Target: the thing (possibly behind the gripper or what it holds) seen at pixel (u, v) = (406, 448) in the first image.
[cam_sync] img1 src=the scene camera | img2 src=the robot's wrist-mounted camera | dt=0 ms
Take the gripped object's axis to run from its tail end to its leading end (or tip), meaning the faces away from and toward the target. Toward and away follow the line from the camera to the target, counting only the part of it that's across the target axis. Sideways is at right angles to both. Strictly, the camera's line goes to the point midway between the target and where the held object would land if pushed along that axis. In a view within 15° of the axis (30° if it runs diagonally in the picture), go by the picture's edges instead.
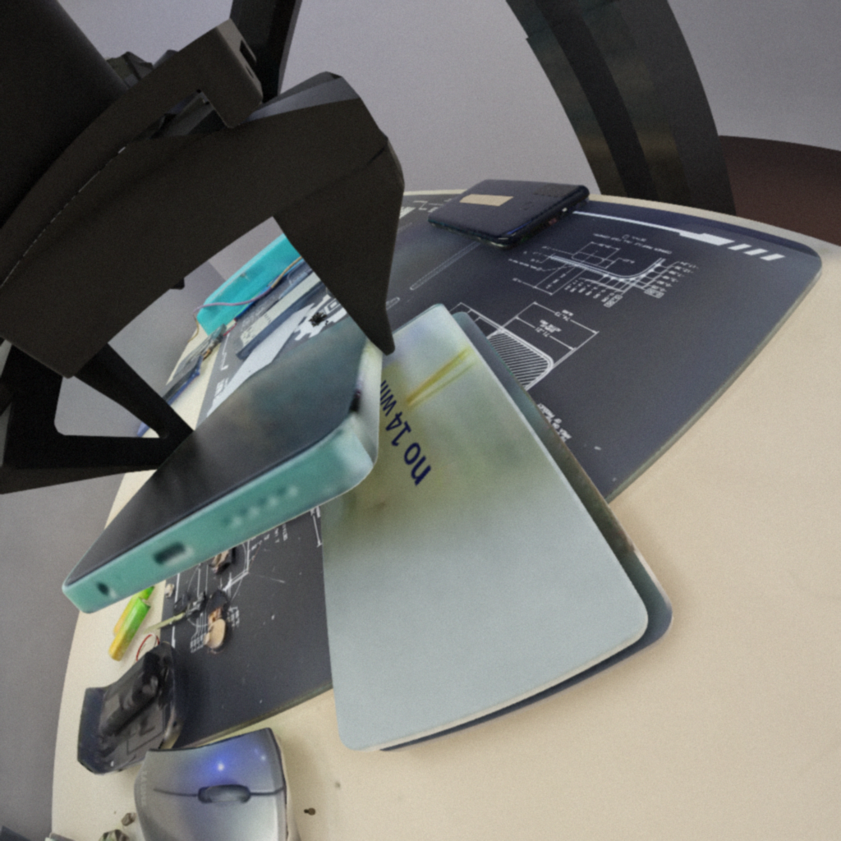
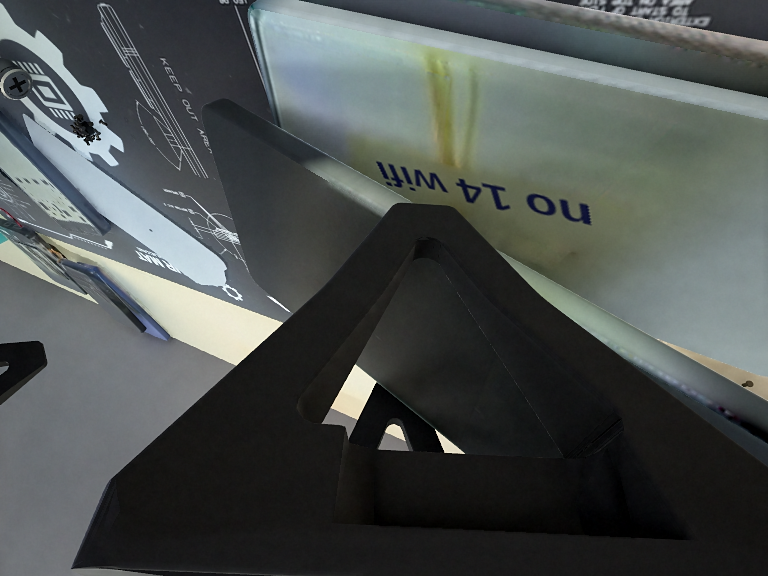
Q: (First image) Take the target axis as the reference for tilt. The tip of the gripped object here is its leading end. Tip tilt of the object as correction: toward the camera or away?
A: As correction, the tip should be tilted 11° away from the camera.
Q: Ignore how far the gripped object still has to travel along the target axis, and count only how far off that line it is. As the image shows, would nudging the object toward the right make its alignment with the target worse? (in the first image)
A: No
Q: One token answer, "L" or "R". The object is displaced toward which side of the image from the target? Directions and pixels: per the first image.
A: L
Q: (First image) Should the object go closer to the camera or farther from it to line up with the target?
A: Closer
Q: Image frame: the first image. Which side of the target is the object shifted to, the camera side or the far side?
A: The far side, 28.0 mm.
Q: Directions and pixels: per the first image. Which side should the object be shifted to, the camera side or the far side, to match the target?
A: The camera side, 28.0 mm.
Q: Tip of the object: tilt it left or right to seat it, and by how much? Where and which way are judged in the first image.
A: Right by 11°
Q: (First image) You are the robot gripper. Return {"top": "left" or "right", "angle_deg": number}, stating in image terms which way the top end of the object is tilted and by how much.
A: {"top": "right", "angle_deg": 11}
